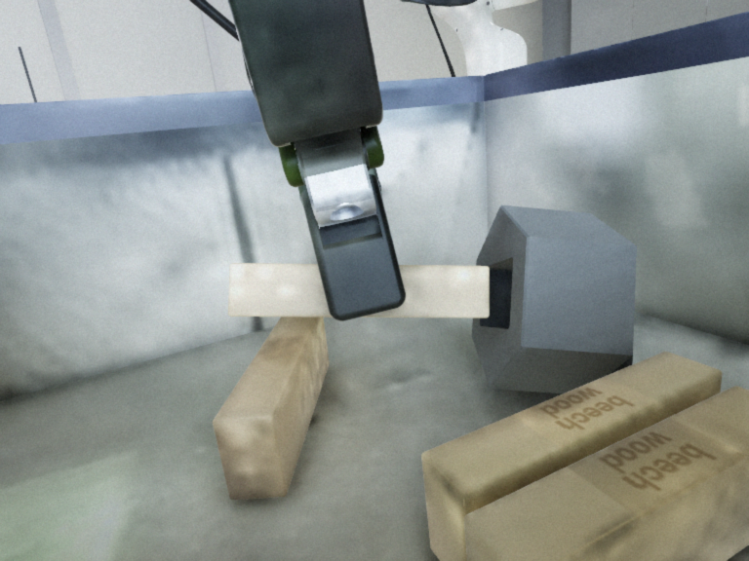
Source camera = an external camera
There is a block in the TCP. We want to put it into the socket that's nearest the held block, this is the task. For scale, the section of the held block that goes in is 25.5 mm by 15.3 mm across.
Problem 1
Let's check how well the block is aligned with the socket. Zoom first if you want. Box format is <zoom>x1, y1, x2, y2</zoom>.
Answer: <zoom>140, 20, 600, 480</zoom>
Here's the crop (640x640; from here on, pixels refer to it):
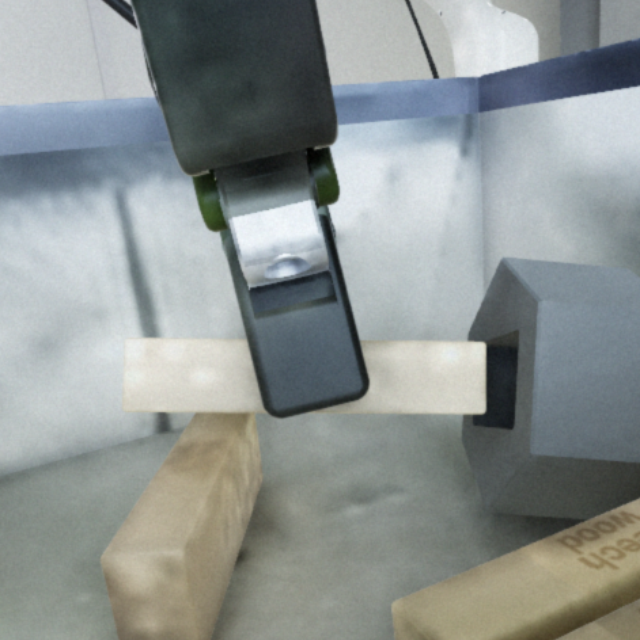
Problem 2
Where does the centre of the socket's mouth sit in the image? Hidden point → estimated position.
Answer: (493, 382)
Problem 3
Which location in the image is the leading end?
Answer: (470, 378)
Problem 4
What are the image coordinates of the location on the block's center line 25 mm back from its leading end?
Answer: (360, 376)
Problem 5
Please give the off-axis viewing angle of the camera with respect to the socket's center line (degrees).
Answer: 73°
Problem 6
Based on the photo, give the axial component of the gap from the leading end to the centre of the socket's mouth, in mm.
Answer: 5 mm
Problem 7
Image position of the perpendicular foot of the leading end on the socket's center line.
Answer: (470, 380)
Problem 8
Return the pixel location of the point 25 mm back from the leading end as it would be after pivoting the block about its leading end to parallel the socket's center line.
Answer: (360, 369)
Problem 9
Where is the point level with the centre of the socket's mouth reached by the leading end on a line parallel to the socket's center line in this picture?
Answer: (494, 380)
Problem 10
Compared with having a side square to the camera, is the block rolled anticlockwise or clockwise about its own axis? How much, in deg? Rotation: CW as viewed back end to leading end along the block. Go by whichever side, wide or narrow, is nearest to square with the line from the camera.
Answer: Anticlockwise, 1°
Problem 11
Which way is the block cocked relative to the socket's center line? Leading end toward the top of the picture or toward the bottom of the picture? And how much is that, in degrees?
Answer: Up, 4°
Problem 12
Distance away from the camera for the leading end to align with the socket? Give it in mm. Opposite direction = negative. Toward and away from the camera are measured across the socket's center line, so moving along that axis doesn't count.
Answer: 0
